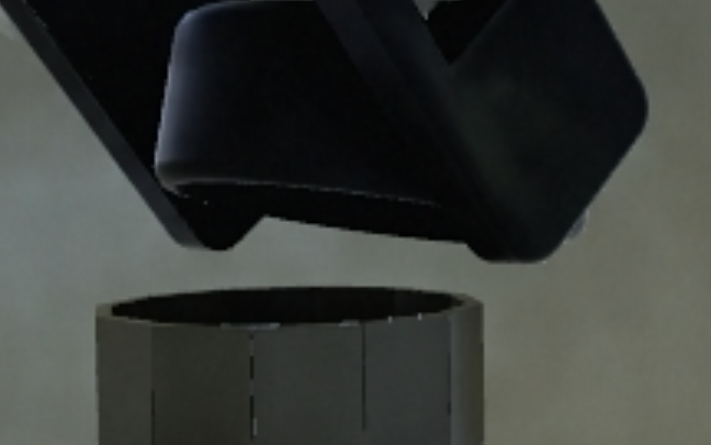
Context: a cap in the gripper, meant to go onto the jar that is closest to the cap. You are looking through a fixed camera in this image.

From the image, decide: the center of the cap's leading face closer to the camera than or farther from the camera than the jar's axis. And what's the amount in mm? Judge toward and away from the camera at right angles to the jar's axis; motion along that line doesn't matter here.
Can't tell exactly from this view: somewhere between 4 mm farther and 16 mm farther. I'd look again from closer, or from another side.
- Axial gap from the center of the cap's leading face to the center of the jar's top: 8 mm
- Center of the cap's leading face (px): (368, 216)
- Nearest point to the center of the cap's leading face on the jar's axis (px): (285, 221)
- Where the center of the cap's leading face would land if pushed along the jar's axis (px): (369, 295)
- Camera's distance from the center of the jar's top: 17.4 cm
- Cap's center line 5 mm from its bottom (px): (374, 166)
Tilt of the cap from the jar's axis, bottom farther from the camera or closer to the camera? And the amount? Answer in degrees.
Closer, 8.6°
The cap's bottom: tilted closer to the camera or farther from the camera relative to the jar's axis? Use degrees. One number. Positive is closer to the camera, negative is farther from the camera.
8.6
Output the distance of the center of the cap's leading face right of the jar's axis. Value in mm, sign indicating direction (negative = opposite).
8
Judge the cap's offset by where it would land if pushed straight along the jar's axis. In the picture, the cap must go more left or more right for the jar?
More left
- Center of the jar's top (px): (287, 304)
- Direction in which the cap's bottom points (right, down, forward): [-0.13, 0.99, -0.11]
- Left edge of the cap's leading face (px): (152, 186)
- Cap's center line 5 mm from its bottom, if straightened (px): (367, 165)
